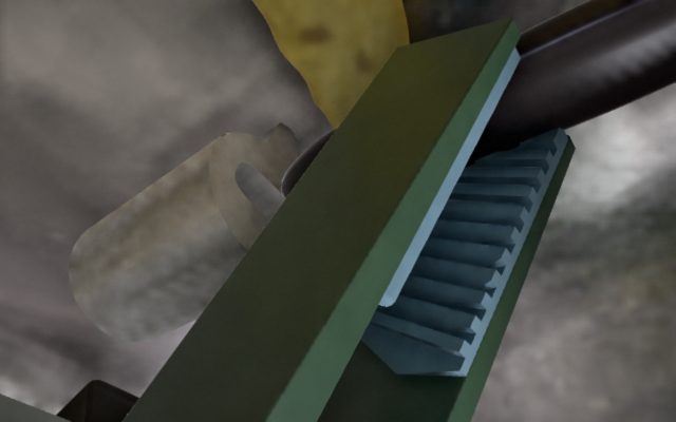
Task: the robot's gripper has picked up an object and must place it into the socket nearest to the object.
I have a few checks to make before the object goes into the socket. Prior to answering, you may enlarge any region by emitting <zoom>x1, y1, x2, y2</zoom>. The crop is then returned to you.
<zoom>140, 0, 530, 390</zoom>
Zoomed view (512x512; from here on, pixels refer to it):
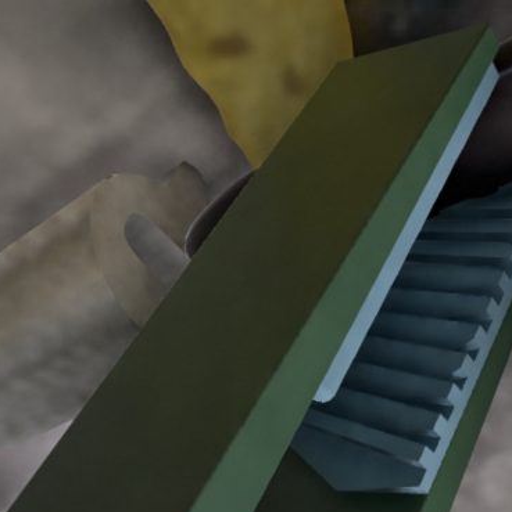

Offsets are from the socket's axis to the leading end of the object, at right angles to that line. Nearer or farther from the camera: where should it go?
nearer

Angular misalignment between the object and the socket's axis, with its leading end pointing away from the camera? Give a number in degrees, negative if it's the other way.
5

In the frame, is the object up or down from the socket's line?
It's down from the line in the frame.

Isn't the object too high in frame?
No

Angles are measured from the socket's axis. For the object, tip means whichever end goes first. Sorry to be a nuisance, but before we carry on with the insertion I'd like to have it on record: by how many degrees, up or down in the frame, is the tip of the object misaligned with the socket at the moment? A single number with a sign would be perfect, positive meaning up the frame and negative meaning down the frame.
+4°

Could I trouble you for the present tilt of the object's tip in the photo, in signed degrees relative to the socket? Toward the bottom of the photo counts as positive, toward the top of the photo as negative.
-4°
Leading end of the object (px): (196, 258)
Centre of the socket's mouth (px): (169, 262)
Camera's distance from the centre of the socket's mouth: 11.0 cm
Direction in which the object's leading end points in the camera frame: [-0.79, 0.32, 0.52]
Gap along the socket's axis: 0.002 m
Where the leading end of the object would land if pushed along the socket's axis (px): (186, 263)
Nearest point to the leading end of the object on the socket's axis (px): (179, 256)
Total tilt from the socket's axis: 7 deg
